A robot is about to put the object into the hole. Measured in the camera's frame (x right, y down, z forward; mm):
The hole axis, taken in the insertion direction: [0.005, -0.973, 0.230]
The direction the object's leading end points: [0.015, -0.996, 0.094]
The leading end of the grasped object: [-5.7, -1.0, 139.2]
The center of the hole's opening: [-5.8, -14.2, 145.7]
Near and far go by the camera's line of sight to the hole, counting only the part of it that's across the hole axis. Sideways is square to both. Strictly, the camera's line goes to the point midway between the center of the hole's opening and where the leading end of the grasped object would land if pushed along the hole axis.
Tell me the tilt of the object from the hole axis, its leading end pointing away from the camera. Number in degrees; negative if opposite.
-8

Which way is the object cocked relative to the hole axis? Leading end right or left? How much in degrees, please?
0°

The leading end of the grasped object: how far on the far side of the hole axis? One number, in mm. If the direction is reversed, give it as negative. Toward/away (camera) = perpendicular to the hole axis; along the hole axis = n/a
-3

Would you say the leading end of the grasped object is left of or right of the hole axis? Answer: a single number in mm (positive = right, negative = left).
0
